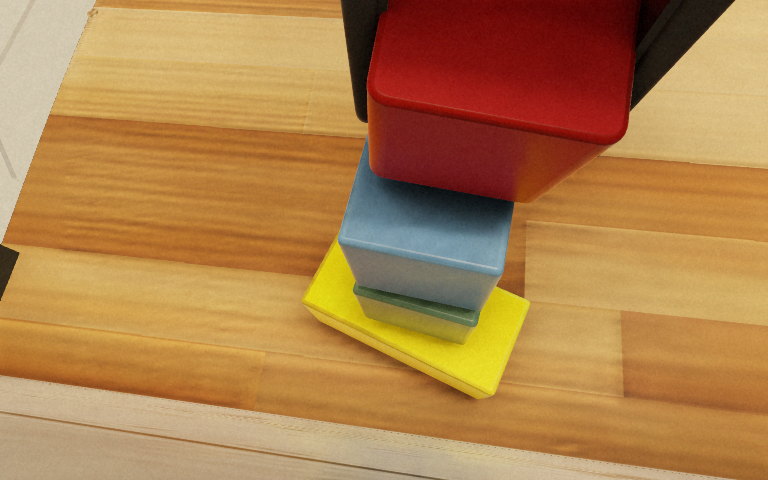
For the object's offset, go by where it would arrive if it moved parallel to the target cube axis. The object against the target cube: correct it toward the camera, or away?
toward the camera

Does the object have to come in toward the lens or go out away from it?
in

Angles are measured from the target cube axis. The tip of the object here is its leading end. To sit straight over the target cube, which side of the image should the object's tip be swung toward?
Right

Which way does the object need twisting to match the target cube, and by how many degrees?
Clockwise, 2°

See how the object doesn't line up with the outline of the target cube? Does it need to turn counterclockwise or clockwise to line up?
clockwise

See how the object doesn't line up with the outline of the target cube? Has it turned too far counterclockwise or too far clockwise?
counterclockwise

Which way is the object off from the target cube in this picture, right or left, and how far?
Right, 4 mm

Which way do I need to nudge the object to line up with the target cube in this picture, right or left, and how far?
Left, 4 mm

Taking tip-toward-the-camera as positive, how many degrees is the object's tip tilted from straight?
-11 degrees
